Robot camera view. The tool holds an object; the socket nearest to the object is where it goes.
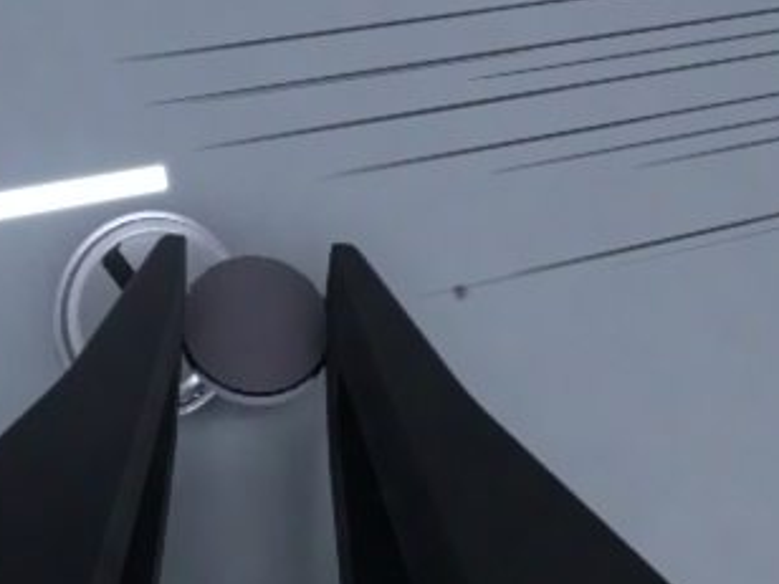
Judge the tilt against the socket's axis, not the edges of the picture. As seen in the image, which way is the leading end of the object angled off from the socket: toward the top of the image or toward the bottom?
bottom
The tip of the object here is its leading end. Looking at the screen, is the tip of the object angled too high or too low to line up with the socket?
Too low
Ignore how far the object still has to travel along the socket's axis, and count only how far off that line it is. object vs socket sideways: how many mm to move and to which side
12 mm, left
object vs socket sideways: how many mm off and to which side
12 mm, right
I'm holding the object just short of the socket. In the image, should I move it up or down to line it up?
up
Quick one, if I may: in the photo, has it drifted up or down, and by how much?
Down, 3 mm
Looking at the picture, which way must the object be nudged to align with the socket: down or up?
Up
